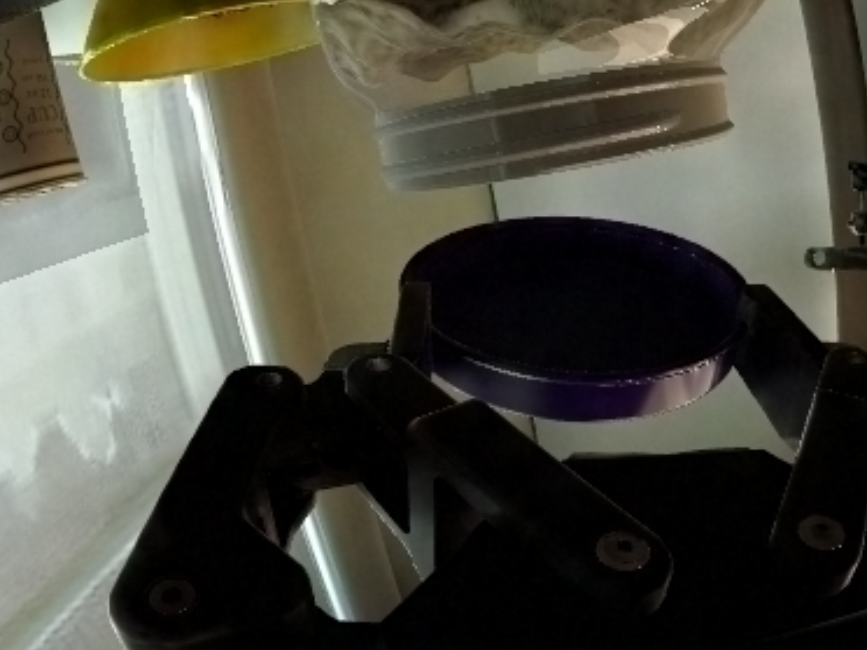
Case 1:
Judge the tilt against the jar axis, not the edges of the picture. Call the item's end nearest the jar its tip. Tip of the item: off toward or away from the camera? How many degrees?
Toward, 11°
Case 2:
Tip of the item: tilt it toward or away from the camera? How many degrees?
Away, 11°
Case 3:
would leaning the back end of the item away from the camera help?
no
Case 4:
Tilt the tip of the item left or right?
Left
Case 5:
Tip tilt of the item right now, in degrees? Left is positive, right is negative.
-11°
